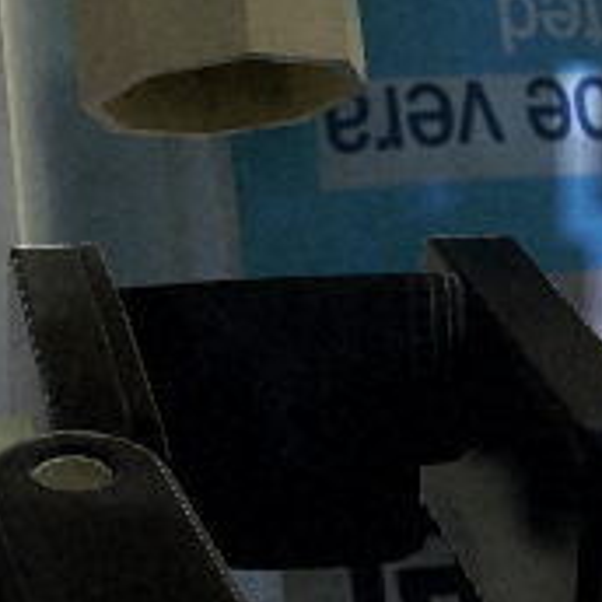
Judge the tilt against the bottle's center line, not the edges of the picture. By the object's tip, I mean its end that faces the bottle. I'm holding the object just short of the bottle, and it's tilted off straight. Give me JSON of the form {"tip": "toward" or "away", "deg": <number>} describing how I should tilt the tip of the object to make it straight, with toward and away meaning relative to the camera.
{"tip": "away", "deg": 9}
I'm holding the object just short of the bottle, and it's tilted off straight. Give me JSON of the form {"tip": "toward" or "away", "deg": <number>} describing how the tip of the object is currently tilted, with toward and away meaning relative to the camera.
{"tip": "toward", "deg": 9}
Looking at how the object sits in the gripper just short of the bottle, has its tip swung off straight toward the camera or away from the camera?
Its tip has swung 9° toward the camera.
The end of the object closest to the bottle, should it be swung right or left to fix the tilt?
It should be swung left.
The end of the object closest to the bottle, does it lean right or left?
It leans right.
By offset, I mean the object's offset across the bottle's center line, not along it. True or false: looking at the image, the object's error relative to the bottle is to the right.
True
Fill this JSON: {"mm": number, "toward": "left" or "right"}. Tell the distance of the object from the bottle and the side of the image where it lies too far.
{"mm": 2.1, "toward": "right"}
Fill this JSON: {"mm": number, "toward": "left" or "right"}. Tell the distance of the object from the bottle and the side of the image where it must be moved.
{"mm": 2.1, "toward": "left"}
